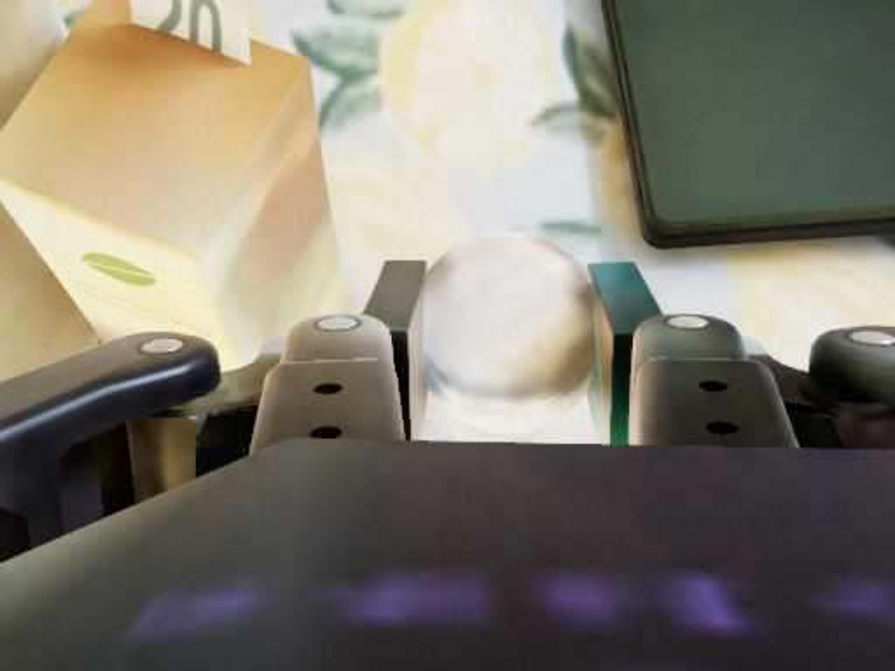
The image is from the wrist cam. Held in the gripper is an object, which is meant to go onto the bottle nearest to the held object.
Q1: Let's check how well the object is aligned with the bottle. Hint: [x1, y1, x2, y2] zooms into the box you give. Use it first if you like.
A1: [330, 260, 630, 560]
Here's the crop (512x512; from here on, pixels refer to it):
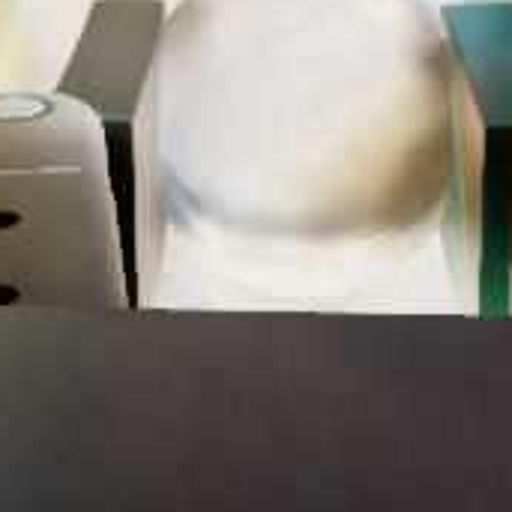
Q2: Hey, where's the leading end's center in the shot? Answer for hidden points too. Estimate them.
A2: [302, 152]
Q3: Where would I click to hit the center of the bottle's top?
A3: [317, 216]
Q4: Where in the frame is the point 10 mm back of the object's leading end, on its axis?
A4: [304, 113]
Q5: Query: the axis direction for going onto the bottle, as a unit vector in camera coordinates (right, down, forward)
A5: [-0.01, 0.42, 0.91]
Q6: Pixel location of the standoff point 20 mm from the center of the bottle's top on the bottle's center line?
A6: [335, 124]
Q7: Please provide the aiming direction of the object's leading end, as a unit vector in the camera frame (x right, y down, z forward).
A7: [0.04, 0.36, 0.93]
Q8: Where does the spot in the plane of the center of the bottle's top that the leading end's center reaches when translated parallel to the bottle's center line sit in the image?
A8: [300, 166]
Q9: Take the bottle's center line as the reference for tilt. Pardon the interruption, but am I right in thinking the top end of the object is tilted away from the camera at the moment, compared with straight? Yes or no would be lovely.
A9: No
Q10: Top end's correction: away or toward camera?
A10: away
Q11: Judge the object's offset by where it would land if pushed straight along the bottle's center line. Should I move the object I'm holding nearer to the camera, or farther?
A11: I should move it nearer.
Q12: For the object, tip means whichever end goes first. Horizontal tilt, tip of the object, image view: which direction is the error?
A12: Right
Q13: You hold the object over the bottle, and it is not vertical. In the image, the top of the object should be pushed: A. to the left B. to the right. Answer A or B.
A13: B
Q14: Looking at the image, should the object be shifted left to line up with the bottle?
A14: No
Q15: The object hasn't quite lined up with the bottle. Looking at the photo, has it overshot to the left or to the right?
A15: It has overshot to the left.
